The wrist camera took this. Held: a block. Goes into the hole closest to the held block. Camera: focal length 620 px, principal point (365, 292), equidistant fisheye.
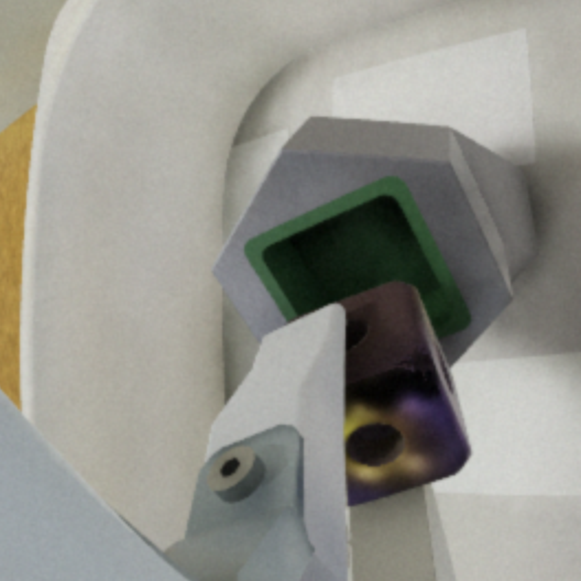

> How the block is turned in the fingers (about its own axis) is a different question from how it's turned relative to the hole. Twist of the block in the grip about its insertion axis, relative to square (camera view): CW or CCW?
CW
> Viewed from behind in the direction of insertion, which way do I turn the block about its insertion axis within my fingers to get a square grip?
Anticlockwise
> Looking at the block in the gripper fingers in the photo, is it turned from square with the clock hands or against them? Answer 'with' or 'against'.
with
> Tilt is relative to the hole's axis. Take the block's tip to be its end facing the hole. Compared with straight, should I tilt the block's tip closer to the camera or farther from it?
Closer to the camera.
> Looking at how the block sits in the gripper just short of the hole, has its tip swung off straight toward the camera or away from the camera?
Its tip has swung 2° away from the camera.
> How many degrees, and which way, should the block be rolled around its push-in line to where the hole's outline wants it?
5° counterclockwise.
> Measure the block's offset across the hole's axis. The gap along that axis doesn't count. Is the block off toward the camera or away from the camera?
away from the camera
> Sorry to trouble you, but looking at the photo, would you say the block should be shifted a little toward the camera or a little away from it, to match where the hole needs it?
toward
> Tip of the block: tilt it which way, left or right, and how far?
9° to the right
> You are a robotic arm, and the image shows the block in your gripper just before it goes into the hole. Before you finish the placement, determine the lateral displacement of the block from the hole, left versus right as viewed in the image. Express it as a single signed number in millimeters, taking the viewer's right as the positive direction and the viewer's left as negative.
+6 mm
